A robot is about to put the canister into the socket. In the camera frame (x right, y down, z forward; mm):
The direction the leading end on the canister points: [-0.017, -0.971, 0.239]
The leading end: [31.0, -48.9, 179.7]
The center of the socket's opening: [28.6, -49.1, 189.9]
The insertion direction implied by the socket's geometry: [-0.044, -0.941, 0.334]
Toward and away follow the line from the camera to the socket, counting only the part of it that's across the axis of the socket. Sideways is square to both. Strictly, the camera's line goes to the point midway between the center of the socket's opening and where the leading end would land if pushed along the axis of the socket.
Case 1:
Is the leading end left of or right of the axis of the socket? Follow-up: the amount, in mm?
Right, 4 mm
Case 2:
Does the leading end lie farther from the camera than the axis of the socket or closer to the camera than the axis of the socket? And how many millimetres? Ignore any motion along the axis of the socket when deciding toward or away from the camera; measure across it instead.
Closer, 9 mm
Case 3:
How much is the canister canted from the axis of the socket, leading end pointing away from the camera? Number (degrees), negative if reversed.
-5
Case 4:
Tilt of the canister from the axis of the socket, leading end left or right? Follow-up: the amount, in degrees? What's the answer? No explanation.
Right, 3°
